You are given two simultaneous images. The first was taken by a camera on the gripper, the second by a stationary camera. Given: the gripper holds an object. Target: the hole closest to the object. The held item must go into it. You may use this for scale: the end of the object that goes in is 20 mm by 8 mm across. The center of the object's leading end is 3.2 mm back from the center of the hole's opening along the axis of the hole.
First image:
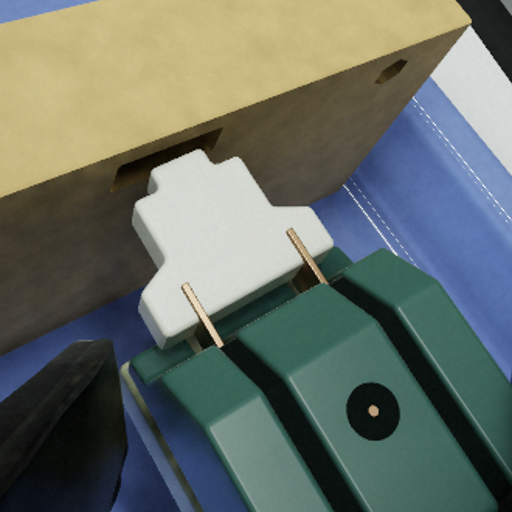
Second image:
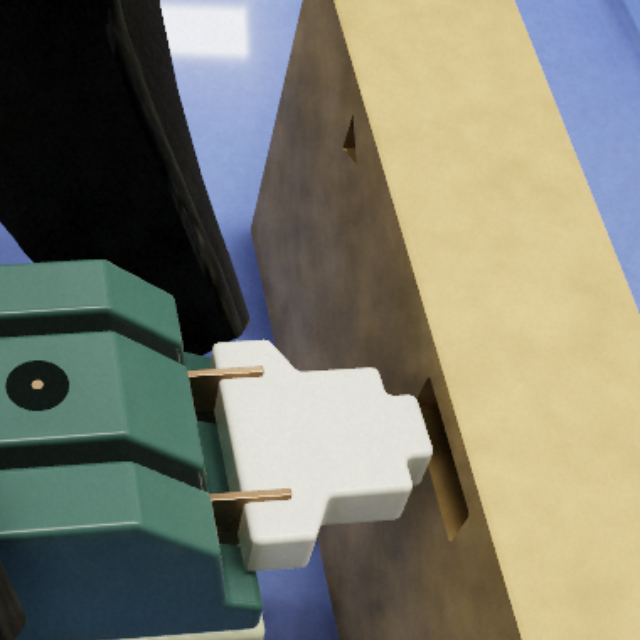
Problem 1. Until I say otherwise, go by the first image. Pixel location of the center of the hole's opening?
(168, 159)

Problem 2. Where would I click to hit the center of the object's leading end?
(173, 168)

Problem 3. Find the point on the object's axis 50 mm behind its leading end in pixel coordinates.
(334, 430)

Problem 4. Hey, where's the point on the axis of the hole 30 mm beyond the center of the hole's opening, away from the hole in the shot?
(259, 302)

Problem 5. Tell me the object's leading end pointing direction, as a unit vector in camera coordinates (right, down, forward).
[-0.55, -0.79, 0.29]

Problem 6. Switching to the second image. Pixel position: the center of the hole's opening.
(439, 458)

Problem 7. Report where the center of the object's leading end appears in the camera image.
(419, 439)

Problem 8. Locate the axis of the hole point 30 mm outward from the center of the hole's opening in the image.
(221, 477)

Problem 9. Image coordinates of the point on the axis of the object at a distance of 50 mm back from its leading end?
(45, 465)

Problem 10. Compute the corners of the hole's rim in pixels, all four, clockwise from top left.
(429, 374), (469, 515), (449, 543), (412, 407)

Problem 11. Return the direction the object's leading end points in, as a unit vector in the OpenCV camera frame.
[0.99, -0.06, 0.08]

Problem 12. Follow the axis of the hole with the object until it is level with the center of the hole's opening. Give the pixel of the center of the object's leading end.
(442, 437)

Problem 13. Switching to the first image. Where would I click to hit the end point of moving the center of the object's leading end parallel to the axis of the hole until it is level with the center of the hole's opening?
(163, 153)

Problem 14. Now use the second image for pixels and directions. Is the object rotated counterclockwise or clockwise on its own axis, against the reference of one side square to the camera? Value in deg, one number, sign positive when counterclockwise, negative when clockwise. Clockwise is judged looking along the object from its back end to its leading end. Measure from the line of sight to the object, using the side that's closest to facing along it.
34

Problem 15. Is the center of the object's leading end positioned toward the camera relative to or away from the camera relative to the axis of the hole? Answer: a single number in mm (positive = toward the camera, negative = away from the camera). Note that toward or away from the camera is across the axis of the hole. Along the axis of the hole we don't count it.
1.9

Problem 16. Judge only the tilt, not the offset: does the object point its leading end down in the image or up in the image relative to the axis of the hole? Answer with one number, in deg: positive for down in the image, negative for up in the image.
1

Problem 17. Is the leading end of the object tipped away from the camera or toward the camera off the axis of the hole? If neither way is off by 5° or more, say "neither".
neither

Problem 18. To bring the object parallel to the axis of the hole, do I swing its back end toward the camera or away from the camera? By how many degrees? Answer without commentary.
0°

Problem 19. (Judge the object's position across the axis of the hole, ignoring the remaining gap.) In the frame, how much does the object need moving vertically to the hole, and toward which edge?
2.7 mm, toward the bottom edge

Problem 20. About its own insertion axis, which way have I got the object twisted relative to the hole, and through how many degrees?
Counterclockwise, through 7 degrees.

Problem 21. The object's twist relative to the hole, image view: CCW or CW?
CCW

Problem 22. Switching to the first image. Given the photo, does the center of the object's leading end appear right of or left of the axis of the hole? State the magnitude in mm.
left, 0.1 mm
